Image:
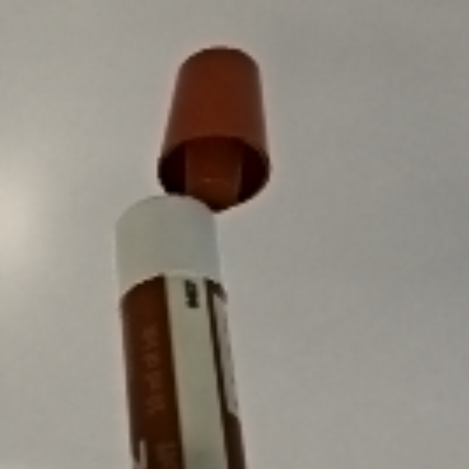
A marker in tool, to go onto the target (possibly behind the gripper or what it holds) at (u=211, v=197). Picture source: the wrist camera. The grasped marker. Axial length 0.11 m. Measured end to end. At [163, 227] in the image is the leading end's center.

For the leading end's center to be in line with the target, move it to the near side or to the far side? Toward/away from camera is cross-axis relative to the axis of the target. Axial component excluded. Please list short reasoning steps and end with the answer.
Leading end at [163, 227], target at [211, 197]
Gap along the axis ≈ 2.8 mm
Pushed straight on, it lands at [164, 214]
Its miss has a component of 18.6 px to the far side
Scale that way ≈ 4.01 px/mm
Offset = 18.6 / 4.01 = 4.6 mm
Answer: near side
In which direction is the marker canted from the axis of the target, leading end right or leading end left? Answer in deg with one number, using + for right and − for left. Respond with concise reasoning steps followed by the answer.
Leading end at [163, 227]
30 mm back along its center line: [178, 372]
If it were straight, that would be at [151, 371]
The difference has a component of 26.6 px right
At about 6.4 px/mm, that's 26.6 / 6.4 = 4.2 mm
Its back end leans asin(4.2 / 30) = 8° that way, so its leading end points left
Answer: -8
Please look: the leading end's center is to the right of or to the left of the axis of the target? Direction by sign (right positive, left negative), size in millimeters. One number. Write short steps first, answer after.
Leading end at [163, 227], target at [211, 197]
Gap along the axis ≈ 2.8 mm
Pushed straight on, it lands at [164, 214]
Its miss has a component of 45.8 px left
Scale that way ≈ 5.97 px/mm
Offset = 45.8 / 5.97 = 7.7 mm
Answer: -7.7
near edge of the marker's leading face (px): [165, 191]
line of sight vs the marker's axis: 50°
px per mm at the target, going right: 6.1
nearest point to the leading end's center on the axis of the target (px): [211, 210]
